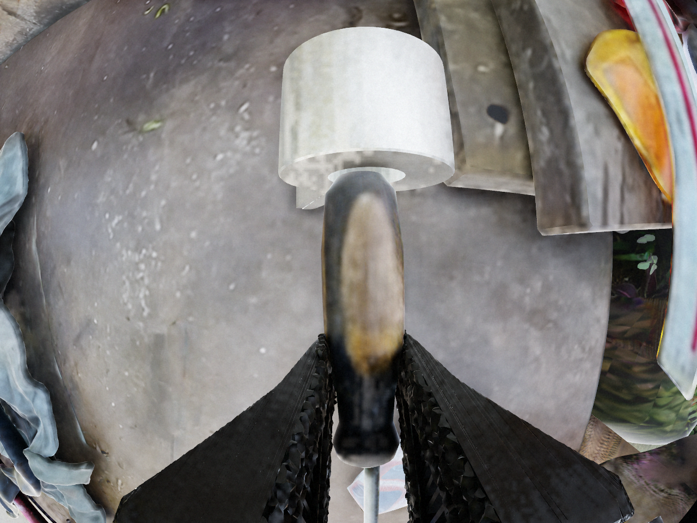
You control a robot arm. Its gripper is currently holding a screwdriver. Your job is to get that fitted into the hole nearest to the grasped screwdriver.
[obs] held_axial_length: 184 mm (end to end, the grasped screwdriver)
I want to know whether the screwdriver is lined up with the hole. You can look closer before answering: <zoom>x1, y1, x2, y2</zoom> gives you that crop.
<zoom>100, 60, 480, 440</zoom>
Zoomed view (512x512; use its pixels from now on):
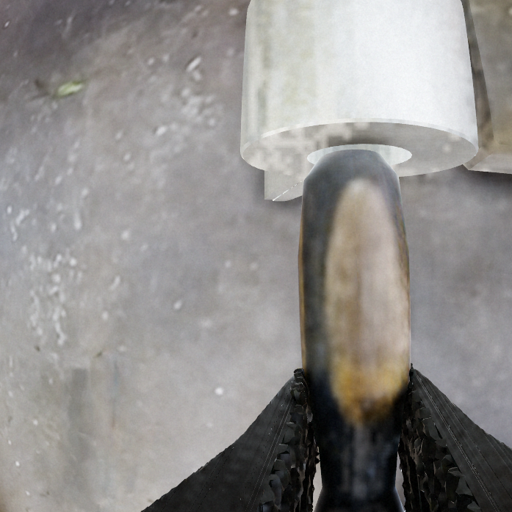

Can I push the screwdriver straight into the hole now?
No. Swing the screwdriver's back end 6° away from the camera, pivoting on its leading end. Shift the screwdriver 2.1 mm right and 10.4 mm away from the camera. Then slide it straight in.
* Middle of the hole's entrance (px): x=359, y=157
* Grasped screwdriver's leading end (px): x=350, y=156
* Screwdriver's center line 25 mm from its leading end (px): x=353, y=266
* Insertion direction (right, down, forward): [-0.01, -1.00, -0.03]
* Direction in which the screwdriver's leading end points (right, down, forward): [-0.02, -1.00, 0.07]
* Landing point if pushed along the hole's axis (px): x=350, y=147
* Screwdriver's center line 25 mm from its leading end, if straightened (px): x=352, y=267
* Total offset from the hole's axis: 10.7 mm
